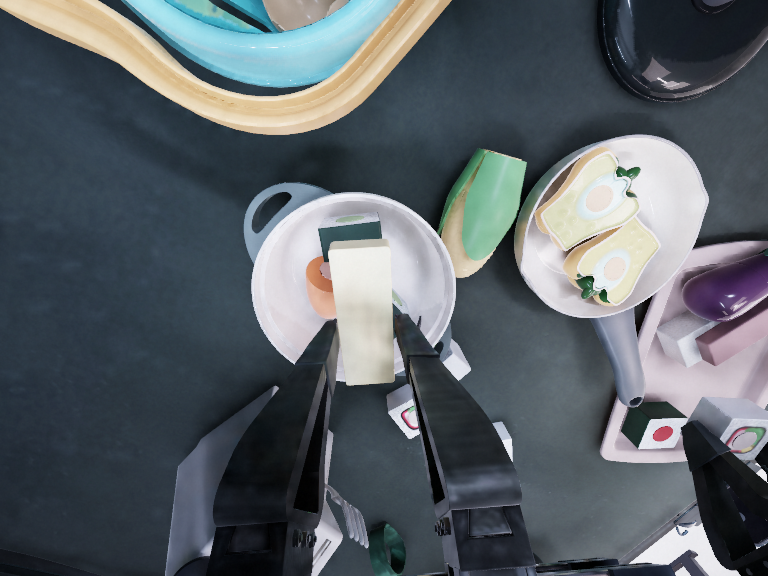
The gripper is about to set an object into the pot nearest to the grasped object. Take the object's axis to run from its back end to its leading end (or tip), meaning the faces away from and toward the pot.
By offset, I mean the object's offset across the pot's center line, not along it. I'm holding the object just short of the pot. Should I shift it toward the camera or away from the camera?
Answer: I should shift it away from the camera.
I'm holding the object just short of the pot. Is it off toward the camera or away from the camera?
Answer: It's off toward the camera.
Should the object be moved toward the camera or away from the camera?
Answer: away from the camera
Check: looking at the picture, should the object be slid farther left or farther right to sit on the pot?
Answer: Farther left
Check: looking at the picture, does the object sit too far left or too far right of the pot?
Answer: Too far right
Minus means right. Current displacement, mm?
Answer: -4.9 mm
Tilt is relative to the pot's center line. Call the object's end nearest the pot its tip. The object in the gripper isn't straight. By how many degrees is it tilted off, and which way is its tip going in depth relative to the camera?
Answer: 7°, tip toward the camera
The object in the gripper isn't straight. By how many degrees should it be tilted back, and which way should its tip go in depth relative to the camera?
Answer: 7°, tip away from the camera
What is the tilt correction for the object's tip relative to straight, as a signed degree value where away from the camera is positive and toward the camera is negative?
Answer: +7°
